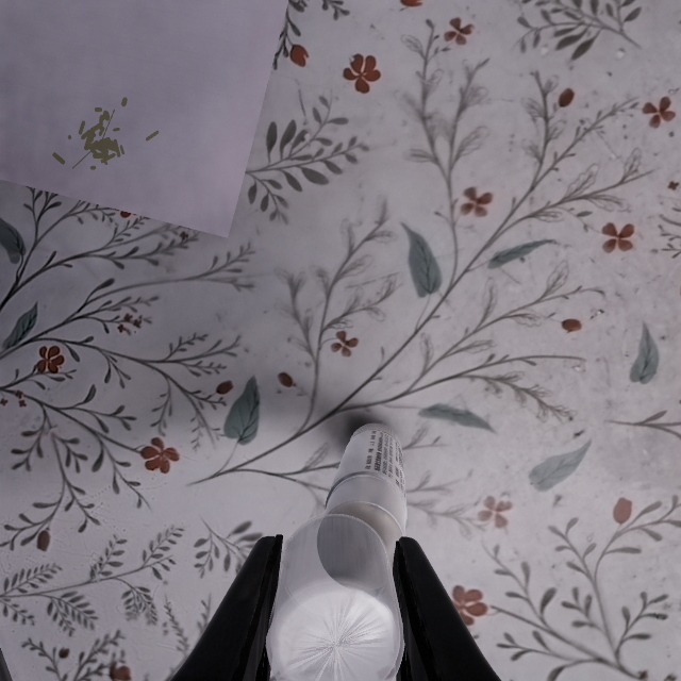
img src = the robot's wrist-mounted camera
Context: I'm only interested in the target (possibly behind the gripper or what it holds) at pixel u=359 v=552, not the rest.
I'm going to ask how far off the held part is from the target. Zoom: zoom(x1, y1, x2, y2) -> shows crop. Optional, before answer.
zoom(240, 471, 450, 681)
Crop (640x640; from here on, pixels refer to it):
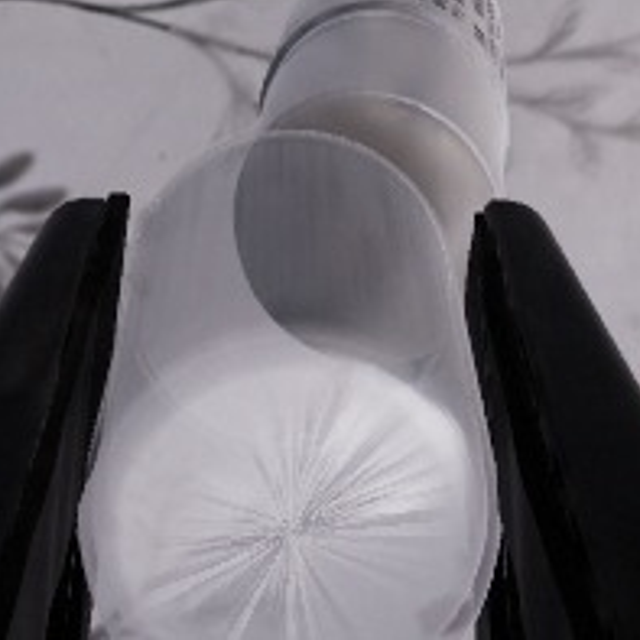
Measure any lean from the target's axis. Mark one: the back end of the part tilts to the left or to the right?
right
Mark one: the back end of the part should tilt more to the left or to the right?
left
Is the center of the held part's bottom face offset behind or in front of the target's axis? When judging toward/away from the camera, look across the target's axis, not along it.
behind
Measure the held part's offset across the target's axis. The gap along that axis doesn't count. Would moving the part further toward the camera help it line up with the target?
Yes
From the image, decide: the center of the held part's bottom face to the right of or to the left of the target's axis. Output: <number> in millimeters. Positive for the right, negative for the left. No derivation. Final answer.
-5.2
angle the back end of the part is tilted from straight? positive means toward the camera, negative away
+2°
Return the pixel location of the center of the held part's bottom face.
(289, 293)
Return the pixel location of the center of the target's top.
(363, 248)
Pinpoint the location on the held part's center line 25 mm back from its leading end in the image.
(290, 530)
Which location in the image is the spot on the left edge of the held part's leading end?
(125, 263)
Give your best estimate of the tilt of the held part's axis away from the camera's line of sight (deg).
30°
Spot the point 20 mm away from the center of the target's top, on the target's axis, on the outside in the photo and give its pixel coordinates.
(340, 404)
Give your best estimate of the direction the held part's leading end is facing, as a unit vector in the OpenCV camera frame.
[-0.02, -0.03, 1.00]
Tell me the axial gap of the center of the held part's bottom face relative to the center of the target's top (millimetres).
6.7 mm
